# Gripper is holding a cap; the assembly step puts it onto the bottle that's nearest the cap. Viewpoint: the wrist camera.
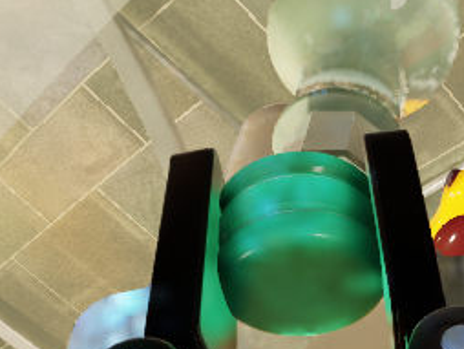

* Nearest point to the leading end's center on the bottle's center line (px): [317, 252]
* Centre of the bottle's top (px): [329, 193]
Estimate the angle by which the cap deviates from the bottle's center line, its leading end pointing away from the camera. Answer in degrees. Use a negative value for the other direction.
-7
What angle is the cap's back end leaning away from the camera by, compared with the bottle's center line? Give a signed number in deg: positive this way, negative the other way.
+7
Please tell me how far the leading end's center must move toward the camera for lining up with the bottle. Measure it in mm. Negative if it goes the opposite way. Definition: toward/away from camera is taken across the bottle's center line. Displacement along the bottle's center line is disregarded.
-8
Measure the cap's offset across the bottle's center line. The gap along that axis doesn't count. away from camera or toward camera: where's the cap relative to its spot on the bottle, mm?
toward camera, 8 mm
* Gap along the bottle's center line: 16 mm
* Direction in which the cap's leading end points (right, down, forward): [-0.04, -0.77, 0.64]
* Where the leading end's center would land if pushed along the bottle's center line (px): [312, 151]
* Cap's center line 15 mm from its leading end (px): [301, 283]
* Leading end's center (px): [298, 208]
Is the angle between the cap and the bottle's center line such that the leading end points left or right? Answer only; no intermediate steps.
Left
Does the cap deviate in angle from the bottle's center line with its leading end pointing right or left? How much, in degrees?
Left, 12°
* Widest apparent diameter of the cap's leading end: 162 px
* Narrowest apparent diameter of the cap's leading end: 109 px
